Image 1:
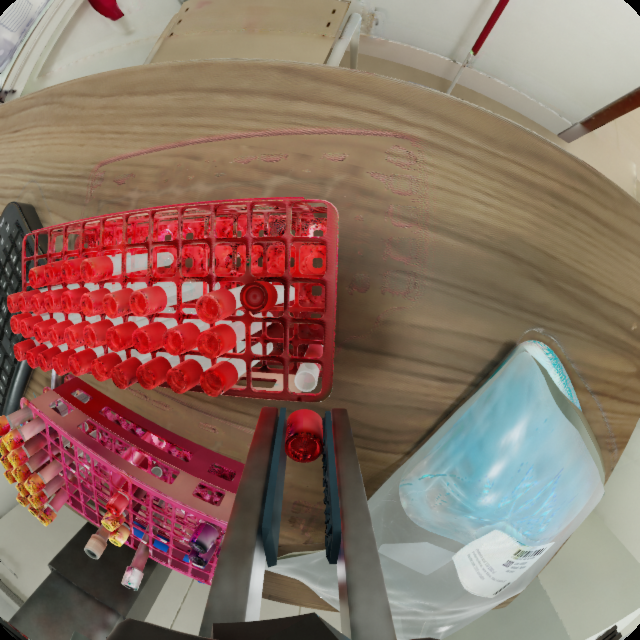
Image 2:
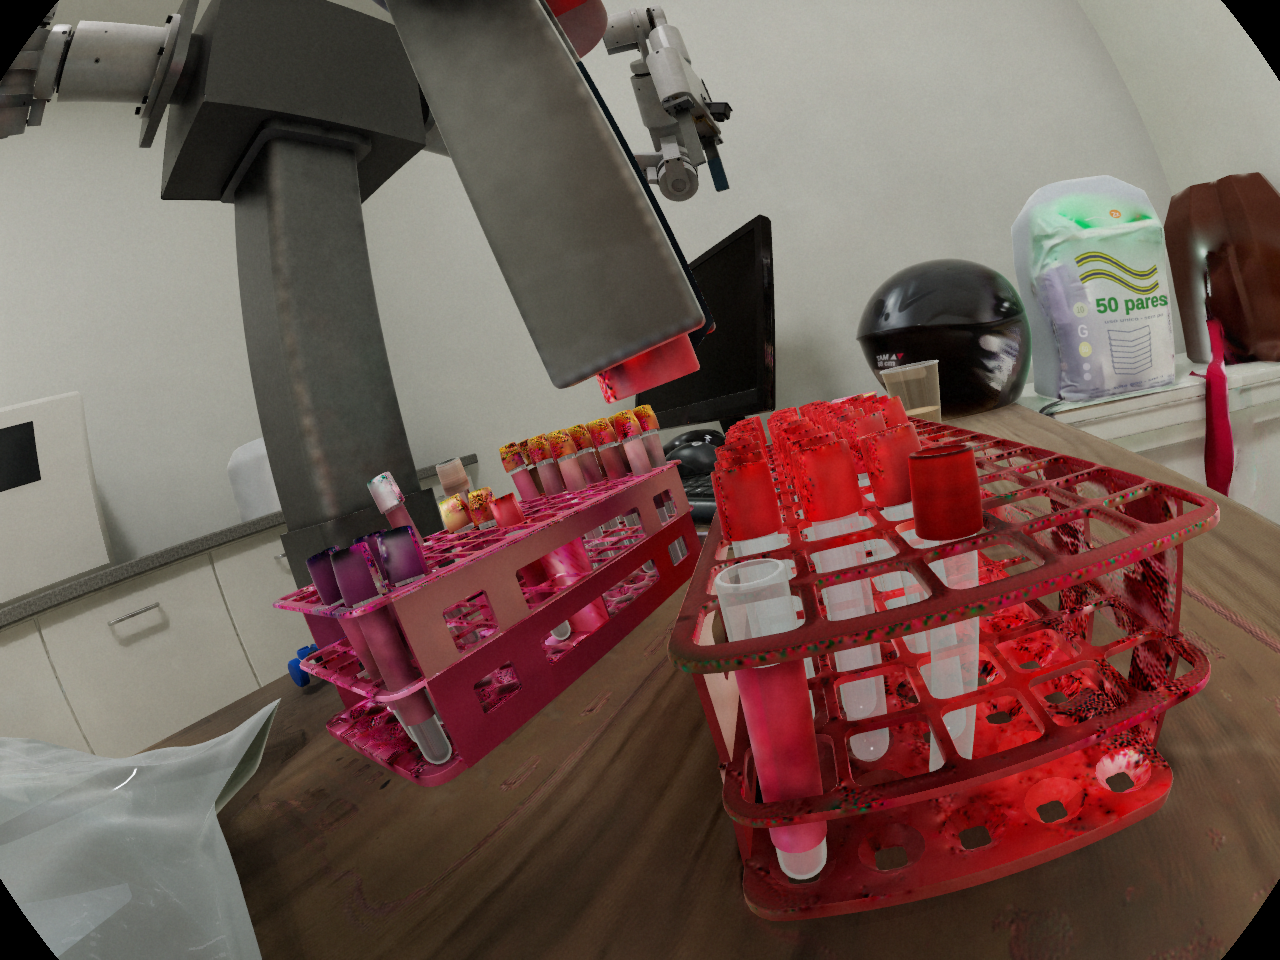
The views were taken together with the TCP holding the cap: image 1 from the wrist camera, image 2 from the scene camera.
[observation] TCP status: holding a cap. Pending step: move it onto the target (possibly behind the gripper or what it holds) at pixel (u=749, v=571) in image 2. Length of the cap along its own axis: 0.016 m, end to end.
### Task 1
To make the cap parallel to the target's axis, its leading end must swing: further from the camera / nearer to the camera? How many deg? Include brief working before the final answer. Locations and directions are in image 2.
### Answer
If it were straight, the cap would be seen about 93° from end-on
It's seen about 89° from end-on
Its tail end leans 93 - 89 = 4° nearer to the camera, so its leading end points further from the camera
=> Nearer, 4 degrees
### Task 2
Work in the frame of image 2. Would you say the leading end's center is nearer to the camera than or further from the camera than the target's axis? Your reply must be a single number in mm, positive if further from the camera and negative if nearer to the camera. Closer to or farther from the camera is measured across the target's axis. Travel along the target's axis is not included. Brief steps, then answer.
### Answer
Image 2: leading end at [653, 386], target at [749, 571]
Image 1: leading end at [304, 424], target at [305, 381]
Let g be the gap along the axis, d the offset away from image 2's camera, and s the offset to the right in image 2
s ≈ -7.1 mm
In image 2 it looks 28.3 mm out along the axis: 0.94 g + 0.34 d + 0.02 s = 28.3
In image 1 it looks 4.5 mm across the axis (right is positive): -0.92 d - 0.39 s = 4.5
Solving: g = 30.9 mm, d = -1.9 mm
=> -1.9
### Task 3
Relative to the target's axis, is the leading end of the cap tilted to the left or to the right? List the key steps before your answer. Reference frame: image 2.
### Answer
Leading end at [653, 386]
10 mm back along its center line: [628, 322]
If it were straight, that would be at [635, 320]
The difference has a component of 7.2 px to the left
At about 6.95 px/mm, that's 7.2 / 6.95 = 1.0 mm
Its tail end leans asin(1.0 / 10) = 6° that way, so its leading end points to the right
=> Right
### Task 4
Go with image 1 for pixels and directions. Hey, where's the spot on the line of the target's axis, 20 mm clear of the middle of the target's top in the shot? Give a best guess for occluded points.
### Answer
[300, 397]
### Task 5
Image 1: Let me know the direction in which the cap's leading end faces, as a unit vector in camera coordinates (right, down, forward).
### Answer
[-0.02, -0.24, 0.97]
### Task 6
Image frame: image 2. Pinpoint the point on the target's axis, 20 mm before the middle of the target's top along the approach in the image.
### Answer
[719, 446]
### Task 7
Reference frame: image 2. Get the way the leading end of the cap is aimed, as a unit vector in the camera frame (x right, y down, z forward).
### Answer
[0.36, 0.92, 0.18]
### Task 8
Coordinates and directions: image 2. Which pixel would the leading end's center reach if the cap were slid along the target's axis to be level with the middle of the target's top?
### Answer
[705, 586]
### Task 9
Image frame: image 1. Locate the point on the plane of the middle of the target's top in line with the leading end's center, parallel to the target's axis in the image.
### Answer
[311, 394]
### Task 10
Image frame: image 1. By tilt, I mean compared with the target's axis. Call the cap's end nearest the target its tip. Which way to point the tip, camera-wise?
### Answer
Away from the camera.
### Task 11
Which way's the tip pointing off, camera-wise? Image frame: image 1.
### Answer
Toward the camera.
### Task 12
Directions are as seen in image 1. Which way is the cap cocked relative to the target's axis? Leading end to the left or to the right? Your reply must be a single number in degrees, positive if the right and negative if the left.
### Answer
-6
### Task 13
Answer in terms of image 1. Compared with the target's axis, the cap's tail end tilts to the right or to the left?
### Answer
Right
